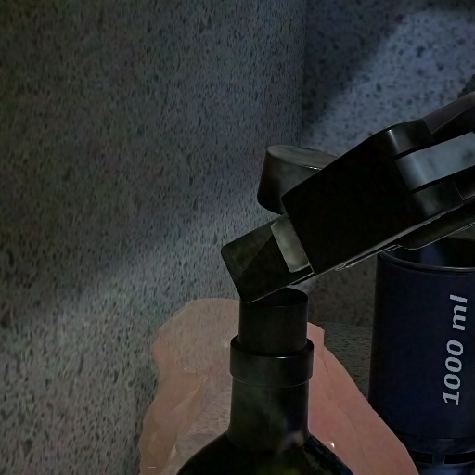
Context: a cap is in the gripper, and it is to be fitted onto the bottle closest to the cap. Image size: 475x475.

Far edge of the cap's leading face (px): (298, 198)
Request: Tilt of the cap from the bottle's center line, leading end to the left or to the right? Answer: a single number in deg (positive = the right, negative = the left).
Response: -9.4
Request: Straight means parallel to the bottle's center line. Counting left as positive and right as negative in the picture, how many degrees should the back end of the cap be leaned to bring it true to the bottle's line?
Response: 9.4°
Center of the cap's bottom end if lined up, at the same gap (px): (278, 207)
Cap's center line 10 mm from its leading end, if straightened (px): (299, 181)
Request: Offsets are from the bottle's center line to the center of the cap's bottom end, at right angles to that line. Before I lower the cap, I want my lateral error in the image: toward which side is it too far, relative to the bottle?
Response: The right.
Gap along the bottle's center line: 32 mm
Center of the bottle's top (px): (274, 295)
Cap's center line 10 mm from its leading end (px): (304, 181)
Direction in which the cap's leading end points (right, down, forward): [-0.19, 0.94, 0.28]
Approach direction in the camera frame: [-0.03, 0.97, 0.24]
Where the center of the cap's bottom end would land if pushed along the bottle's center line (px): (293, 298)
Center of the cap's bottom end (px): (298, 209)
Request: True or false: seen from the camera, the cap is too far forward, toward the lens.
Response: True
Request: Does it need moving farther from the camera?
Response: Yes.
